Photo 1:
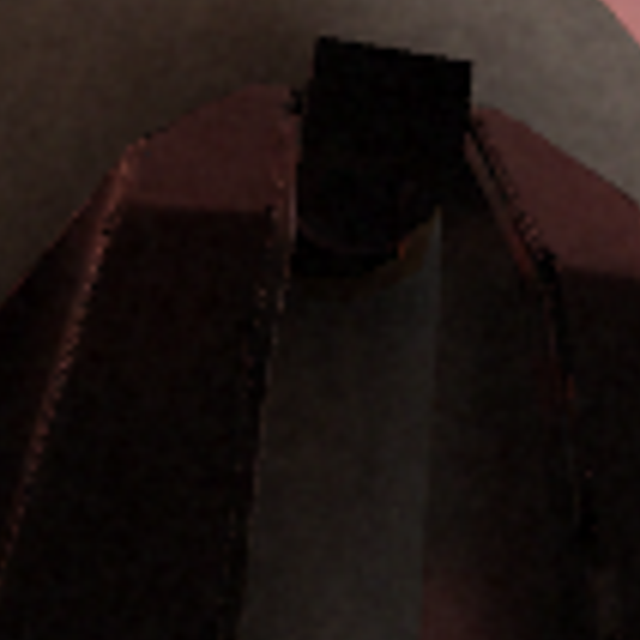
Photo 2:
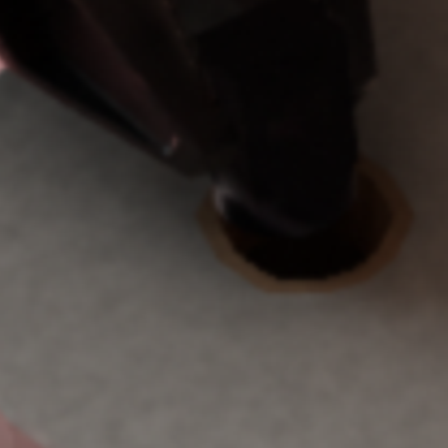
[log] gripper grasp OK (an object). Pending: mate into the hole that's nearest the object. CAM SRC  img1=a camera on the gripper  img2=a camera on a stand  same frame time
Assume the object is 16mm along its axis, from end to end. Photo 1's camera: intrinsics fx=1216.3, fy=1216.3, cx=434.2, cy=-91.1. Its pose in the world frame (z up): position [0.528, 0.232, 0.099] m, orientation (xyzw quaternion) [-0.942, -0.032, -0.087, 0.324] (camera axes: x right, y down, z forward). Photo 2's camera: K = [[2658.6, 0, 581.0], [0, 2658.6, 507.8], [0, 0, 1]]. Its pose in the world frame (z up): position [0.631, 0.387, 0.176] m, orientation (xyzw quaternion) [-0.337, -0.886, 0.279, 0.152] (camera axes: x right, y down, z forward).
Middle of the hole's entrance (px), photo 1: [328, 190]
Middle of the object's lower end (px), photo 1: [356, 177]
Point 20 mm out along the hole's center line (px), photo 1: [366, 53]
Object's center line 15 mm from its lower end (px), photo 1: [387, 106]
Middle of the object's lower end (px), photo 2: [286, 195]
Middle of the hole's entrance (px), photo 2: [305, 216]
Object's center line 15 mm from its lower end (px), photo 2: [267, 45]
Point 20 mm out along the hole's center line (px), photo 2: [305, 35]
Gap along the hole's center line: 3.3 mm
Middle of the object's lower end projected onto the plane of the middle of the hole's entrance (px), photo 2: [286, 223]
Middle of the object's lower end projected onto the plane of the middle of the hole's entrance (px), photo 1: [350, 196]
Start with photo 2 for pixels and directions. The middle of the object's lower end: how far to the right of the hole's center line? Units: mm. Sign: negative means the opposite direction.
-1.5
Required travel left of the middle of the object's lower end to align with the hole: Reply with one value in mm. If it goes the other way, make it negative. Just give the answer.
-1.5
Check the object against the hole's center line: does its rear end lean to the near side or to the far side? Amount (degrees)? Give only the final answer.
Far side, 6°
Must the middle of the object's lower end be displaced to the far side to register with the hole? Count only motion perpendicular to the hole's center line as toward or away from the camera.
Yes
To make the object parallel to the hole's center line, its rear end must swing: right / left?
Right
